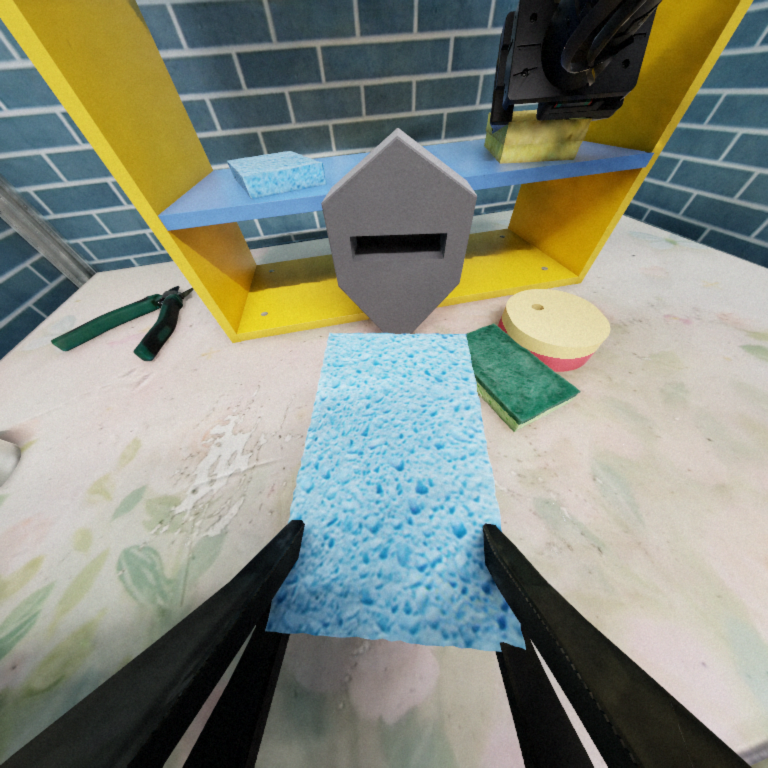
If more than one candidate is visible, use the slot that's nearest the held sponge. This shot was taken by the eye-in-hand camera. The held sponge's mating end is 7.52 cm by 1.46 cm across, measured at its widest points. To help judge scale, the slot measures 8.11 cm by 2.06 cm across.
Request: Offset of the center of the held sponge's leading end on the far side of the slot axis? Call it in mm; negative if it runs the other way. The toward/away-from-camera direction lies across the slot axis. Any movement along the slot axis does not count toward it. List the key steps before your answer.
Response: Leading end at [396, 340], slot at [397, 248]
Gap along the axis ≈ 116.1 mm
Pushed straight in, it lands at [397, 251]
Its miss has a component of 3.7 px further from the camera
Scale that way ≈ 1.22 px/mm
Offset = 3.7 / 1.22 = 3.0 mm
So: 3.0

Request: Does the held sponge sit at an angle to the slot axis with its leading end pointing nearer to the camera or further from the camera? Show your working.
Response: If it were straight, the held sponge would be seen about 41° from end-on
It's seen about 48° from end-on
Its tail end leans 48 - 41 = 7° further from the camera, so its leading end points nearer to the camera
So: Nearer

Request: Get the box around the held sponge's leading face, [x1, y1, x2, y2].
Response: [328, 331, 466, 349]

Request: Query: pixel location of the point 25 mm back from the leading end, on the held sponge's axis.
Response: [395, 377]

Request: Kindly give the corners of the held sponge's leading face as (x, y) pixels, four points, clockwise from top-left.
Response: [328, 331], [466, 332], [460, 349], [334, 348]

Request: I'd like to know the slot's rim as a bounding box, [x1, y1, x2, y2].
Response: [349, 232, 447, 261]

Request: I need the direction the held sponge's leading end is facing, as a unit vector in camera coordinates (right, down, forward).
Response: [0.04, -0.85, 0.53]

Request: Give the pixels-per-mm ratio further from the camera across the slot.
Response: 1.2

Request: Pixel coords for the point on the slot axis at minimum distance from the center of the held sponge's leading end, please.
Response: [396, 336]

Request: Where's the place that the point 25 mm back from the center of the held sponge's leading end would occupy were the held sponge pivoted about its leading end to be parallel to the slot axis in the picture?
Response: [395, 373]

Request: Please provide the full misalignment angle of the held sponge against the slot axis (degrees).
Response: 7
